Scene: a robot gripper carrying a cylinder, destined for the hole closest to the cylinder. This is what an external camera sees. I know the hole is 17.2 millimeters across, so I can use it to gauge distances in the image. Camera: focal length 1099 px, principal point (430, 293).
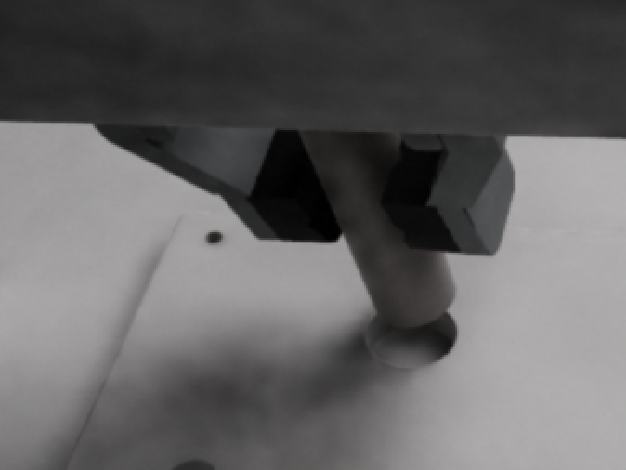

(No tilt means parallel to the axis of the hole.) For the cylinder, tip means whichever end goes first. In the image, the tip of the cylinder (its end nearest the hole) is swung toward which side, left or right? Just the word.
right
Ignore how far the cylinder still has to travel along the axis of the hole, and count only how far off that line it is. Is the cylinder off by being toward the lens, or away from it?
Away from the lens, 4.0 mm.
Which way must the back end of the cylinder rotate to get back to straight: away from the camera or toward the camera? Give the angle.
Away from the camera, 2°
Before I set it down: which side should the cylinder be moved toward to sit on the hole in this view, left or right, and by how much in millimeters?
Left, 1.5 millimeters
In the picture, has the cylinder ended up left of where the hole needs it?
No
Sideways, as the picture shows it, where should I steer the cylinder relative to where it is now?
Further left
